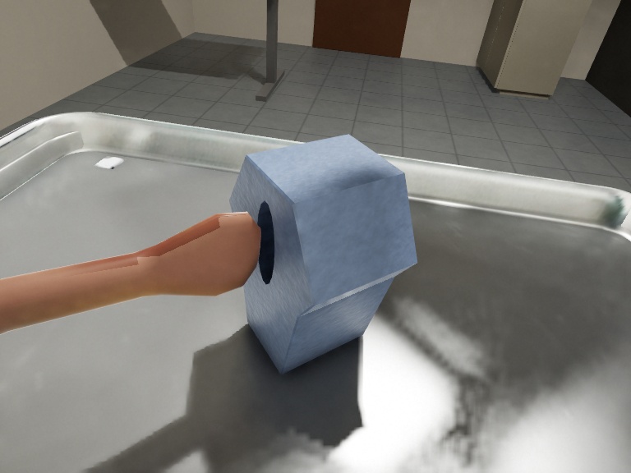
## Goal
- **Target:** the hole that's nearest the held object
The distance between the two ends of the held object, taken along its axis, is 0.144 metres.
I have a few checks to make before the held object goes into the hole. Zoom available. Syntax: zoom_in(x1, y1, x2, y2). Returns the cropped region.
zoom_in(0, 50, 390, 440)
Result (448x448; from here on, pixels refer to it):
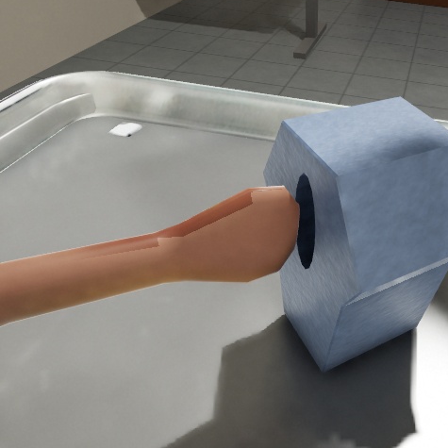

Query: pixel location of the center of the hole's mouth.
(304, 224)

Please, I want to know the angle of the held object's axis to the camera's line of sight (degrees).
66.7°

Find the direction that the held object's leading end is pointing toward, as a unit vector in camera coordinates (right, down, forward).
[0.83, -0.19, 0.52]

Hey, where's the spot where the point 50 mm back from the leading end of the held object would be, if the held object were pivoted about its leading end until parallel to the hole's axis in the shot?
(107, 287)

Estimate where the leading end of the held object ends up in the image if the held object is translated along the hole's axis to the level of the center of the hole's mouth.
(305, 224)

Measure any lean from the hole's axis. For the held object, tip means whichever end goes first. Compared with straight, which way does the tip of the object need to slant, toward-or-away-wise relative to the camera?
Toward the camera

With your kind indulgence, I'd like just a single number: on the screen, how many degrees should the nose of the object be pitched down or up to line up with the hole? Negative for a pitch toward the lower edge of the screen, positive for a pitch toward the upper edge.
+4.6°
